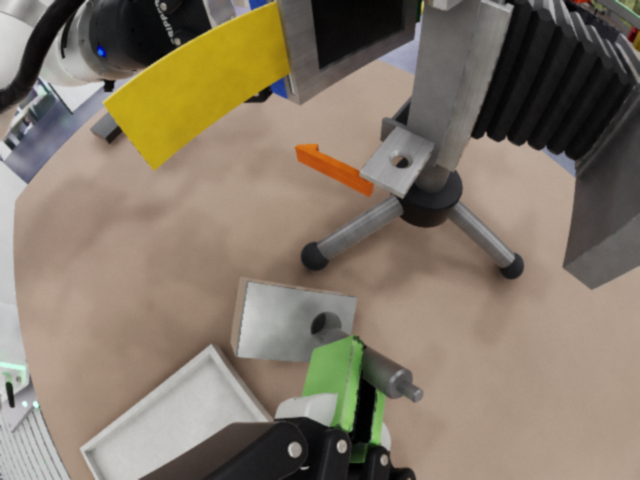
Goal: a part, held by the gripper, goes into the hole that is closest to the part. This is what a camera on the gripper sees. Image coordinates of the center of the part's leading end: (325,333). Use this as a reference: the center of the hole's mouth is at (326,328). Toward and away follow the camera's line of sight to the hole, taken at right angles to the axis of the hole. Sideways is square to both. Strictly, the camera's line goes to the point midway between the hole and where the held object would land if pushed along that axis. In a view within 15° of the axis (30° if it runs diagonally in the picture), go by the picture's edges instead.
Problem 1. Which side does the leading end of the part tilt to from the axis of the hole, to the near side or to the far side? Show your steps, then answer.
Leading end at (325,333)
50 mm back along its center line: (384,374)
If it were straight, that would be at (382,365)
The difference has a component of 7.2 px to the far side
At about 1.99 px/mm, that's 7.2 / 1.99 = 3.6 mm
Its back end leans asin(3.6 / 50) = 4° that way, so its leading end points to the near side
Answer: Near side
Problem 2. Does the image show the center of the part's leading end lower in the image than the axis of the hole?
Yes
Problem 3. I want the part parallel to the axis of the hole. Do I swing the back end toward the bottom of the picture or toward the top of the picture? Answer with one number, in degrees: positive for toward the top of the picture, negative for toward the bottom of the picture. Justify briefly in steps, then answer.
Leading end at (325,333)
50 mm back along its center line: (384,374)
If it were straight, that would be at (382,365)
The difference has a component of 7.2 px toward the bottom of the picture
At about 2.71 px/mm, that's 7.2 / 2.71 = 2.7 mm
Its back end leans asin(2.7 / 50) = 3° that way, so its leading end points toward the top of the picture
Answer: +3
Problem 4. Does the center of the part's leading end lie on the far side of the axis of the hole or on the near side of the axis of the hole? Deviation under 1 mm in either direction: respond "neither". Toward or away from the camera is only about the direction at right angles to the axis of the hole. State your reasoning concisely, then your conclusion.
Leading end at (325,333), hole at (326,328)
Gap along the axis ≈ 4.9 mm
Pushed straight in, it lands at (321,330)
Its miss has a component of 2.7 px to the near side
Scale that way ≈ 1.67 px/mm
Offset = 2.7 / 1.67 = 1.6 mm
Answer: Near side
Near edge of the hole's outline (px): (313,320)
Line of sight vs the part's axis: 33°
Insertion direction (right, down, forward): [-0.39, 0.05, 0.92]
